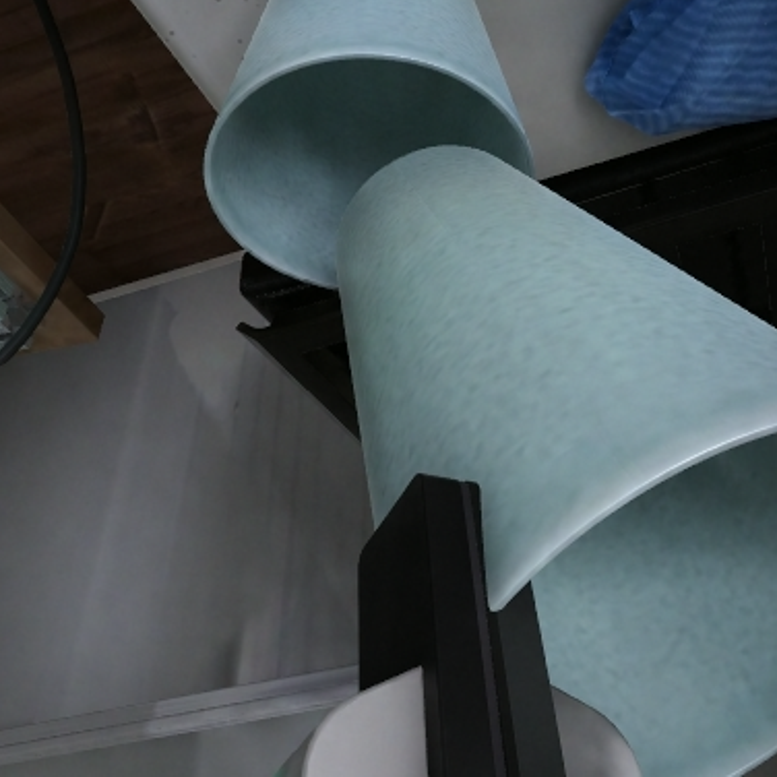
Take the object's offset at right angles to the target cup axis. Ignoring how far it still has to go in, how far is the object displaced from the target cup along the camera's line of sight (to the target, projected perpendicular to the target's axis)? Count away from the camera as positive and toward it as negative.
+5.4 mm
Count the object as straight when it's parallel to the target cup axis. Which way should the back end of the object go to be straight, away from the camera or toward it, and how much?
Away from the camera, 19 degrees.
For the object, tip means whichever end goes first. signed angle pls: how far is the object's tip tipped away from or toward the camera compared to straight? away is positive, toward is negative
+19°
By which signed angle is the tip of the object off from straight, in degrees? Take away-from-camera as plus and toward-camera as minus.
+19°
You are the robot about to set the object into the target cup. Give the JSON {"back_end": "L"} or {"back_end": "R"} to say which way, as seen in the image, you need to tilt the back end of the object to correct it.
{"back_end": "L"}
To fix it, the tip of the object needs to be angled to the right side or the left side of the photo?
It needs to be angled to the right side.
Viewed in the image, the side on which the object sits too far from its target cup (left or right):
Right
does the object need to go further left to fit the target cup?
yes
